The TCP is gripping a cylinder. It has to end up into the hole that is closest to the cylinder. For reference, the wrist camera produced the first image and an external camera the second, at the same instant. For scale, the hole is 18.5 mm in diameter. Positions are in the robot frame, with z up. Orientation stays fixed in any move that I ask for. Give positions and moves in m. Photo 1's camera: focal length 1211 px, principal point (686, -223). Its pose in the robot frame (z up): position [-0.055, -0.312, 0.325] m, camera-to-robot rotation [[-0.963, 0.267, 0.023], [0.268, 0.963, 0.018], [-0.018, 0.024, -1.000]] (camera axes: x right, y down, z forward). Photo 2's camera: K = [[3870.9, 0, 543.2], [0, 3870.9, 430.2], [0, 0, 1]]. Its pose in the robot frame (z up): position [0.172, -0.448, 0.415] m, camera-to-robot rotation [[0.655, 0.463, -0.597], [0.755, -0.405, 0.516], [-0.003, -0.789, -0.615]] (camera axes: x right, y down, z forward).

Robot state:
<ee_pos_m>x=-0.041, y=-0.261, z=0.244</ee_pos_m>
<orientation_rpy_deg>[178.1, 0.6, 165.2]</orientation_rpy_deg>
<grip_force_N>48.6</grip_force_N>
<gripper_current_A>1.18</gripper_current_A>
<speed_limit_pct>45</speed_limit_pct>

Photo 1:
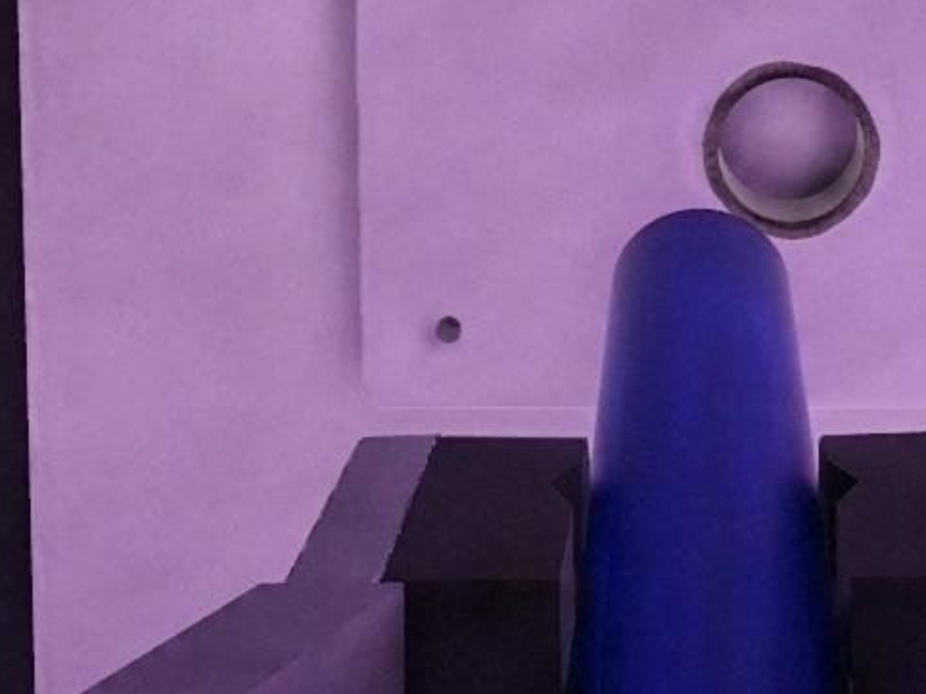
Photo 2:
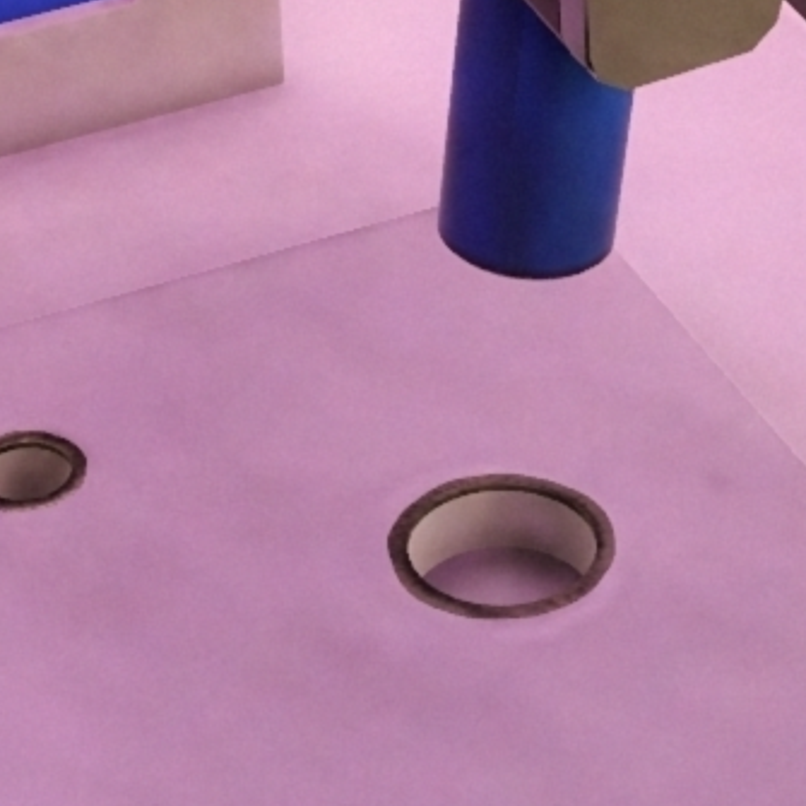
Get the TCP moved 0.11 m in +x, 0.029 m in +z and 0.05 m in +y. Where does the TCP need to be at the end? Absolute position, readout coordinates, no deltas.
x=0.069, y=-0.211, z=0.273
